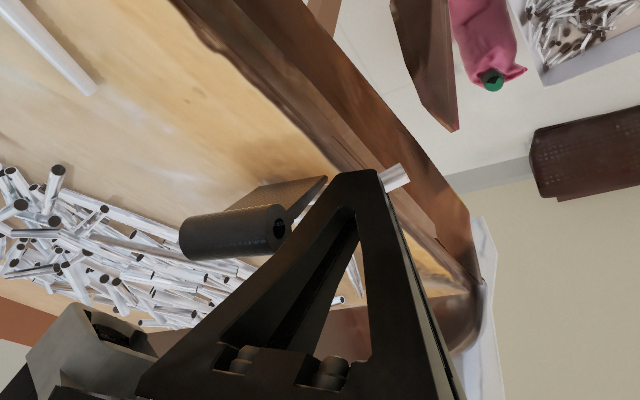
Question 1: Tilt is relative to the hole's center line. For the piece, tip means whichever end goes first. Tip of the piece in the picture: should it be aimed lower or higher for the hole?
higher
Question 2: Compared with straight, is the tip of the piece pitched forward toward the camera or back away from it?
The tip is pitched forward toward the camera.
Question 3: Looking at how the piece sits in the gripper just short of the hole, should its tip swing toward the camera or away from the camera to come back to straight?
Its tip should swing 11° away from the camera.
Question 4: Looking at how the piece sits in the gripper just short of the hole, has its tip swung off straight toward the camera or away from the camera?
Its tip has swung 11° toward the camera.
